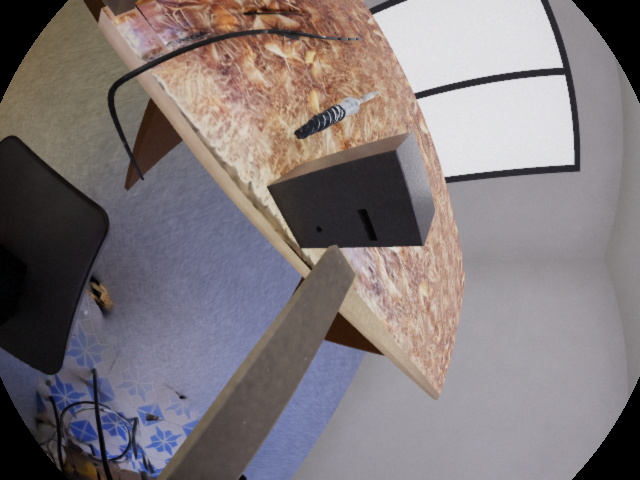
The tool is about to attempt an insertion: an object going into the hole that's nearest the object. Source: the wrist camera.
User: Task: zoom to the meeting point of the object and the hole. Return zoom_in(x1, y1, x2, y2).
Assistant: zoom_in(160, 150, 400, 390)
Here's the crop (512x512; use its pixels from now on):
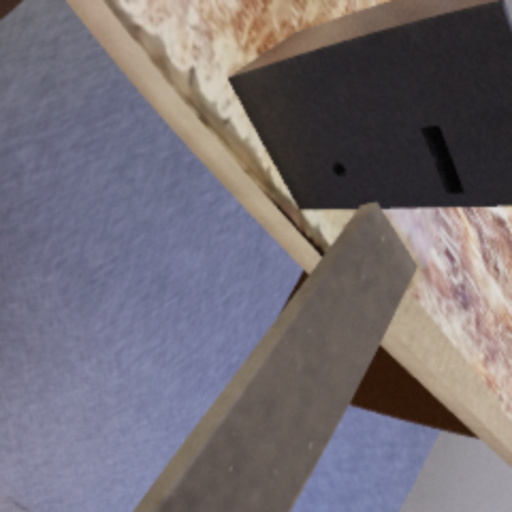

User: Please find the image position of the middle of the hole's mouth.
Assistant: (443, 161)

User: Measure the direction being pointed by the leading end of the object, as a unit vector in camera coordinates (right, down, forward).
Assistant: [0.44, -0.58, 0.68]

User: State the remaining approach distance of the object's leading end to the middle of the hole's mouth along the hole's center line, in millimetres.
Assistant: 34.6 mm

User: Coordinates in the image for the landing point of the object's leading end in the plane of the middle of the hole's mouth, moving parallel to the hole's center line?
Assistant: (442, 161)

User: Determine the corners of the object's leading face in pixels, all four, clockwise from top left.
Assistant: (360, 205), (376, 201), (417, 266), (401, 268)

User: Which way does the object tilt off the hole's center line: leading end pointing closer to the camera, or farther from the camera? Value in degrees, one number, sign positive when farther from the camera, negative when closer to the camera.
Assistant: 4

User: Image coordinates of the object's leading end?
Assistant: (389, 236)

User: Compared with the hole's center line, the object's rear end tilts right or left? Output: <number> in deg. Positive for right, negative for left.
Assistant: 4

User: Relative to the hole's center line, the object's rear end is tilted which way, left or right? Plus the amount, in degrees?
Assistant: right, 4 deg

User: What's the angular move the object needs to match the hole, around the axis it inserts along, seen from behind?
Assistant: 8 degrees clockwise

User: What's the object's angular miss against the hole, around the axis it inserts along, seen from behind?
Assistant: 8 degrees counterclockwise
